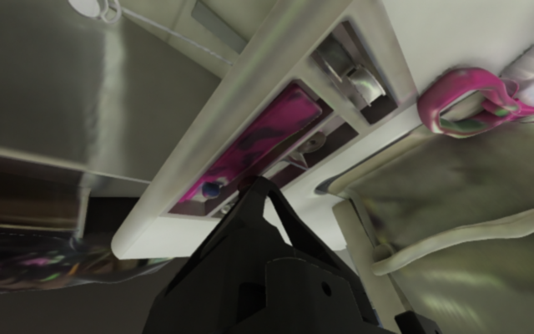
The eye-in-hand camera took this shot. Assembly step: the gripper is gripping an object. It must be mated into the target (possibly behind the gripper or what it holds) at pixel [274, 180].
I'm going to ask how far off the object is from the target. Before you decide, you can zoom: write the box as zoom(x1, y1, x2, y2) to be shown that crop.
zoom(120, 80, 330, 290)
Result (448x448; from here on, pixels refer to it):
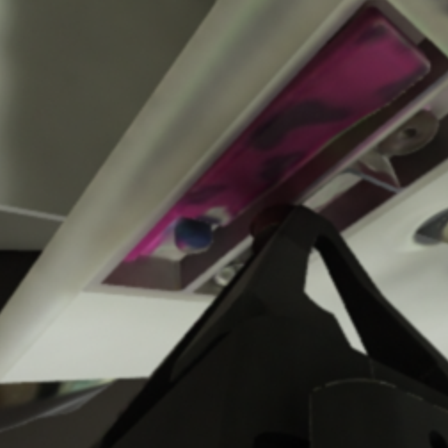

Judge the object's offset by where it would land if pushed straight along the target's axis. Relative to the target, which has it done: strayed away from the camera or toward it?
toward

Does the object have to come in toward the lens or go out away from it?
out

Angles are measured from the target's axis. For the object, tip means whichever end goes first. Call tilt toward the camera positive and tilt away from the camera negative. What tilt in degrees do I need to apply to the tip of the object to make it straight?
+12°

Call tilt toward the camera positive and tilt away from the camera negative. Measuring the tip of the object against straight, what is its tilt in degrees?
-12°

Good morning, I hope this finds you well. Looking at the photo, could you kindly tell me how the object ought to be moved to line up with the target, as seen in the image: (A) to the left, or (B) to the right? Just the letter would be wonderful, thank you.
B
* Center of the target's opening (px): (328, 215)
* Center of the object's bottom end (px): (279, 225)
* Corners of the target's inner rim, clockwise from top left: (261, 236), (344, 170), (397, 193), (316, 249)
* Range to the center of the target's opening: 15.0 cm
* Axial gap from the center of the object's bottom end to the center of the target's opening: 4 mm
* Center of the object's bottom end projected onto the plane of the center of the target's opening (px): (277, 215)
